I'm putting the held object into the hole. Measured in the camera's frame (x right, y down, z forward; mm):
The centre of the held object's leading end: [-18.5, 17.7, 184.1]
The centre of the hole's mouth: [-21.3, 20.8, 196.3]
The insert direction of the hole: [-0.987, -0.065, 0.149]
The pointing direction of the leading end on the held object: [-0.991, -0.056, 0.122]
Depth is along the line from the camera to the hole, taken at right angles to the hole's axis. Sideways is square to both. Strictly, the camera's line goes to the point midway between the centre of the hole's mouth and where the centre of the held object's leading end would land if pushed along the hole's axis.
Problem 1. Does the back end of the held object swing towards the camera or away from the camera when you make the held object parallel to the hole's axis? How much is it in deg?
Towards, 1°
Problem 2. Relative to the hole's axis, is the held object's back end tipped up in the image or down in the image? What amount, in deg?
Up, 1°
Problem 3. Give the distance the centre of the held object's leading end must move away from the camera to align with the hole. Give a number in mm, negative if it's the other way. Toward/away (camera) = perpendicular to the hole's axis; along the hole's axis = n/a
12.0
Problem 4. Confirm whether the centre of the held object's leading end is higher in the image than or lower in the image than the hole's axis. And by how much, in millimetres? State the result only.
Higher, 1.9 mm
